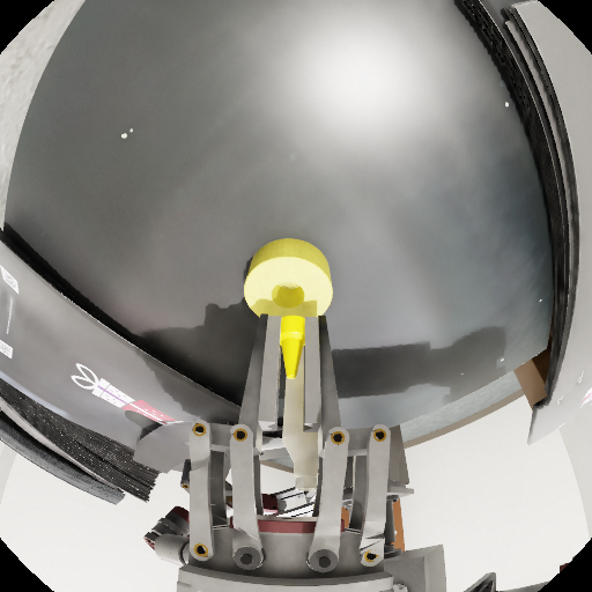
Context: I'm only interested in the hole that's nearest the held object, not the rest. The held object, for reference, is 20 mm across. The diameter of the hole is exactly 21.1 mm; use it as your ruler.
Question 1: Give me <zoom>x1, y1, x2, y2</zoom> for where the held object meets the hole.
<zoom>220, 260, 370, 410</zoom>
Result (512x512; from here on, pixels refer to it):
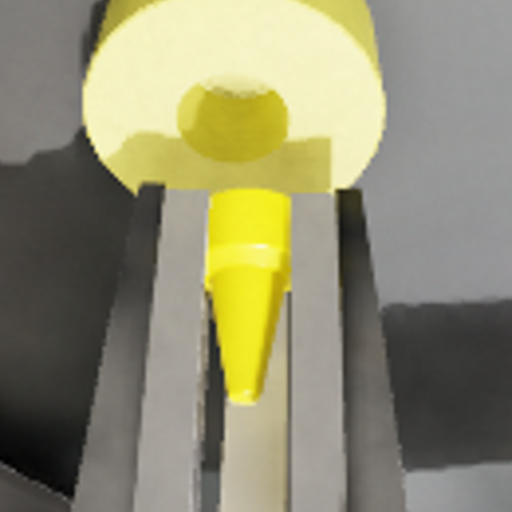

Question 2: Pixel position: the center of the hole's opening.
(232, 120)

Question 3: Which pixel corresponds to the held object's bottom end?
(249, 216)

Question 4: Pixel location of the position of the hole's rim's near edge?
(234, 74)

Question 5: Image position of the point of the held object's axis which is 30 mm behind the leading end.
(245, 376)

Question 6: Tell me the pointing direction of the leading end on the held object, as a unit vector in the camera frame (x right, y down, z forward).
[0.02, -0.80, 0.60]

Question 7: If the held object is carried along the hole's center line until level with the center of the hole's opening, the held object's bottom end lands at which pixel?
(252, 154)

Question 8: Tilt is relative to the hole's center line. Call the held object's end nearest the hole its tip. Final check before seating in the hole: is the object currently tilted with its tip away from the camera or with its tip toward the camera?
It is tilted with its tip 14.1° toward the camera.

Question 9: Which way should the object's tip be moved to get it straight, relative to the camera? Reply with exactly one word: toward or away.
away

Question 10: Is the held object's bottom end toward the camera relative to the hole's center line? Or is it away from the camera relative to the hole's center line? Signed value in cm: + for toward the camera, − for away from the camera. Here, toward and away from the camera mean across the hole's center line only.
-0.79
